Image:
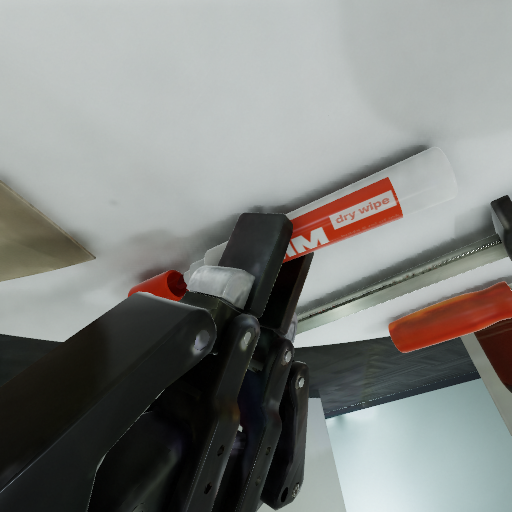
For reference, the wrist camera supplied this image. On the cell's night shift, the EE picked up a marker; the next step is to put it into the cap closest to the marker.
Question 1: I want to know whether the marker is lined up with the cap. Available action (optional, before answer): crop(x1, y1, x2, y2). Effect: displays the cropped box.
crop(130, 230, 230, 330)
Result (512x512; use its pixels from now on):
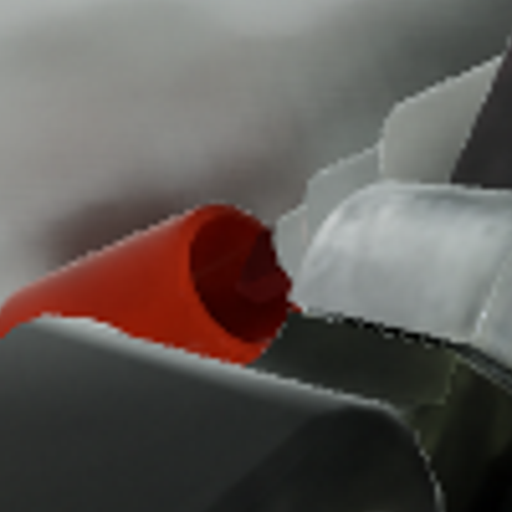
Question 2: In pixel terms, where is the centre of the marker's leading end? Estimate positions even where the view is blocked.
[247, 281]
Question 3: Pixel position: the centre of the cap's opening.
[242, 279]
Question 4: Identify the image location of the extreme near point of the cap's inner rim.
[200, 301]
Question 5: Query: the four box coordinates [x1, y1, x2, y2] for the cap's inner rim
[189, 216, 293, 344]
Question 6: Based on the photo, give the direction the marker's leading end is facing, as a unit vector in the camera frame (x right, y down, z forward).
[-0.87, 0.36, 0.34]
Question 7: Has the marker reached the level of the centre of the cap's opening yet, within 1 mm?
yes
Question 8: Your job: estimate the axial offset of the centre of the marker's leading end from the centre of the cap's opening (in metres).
0.0004 m
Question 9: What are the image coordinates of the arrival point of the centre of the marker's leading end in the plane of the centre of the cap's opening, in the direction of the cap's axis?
[243, 283]
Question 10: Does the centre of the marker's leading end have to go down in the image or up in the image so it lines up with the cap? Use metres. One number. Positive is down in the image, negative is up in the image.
-0.0004
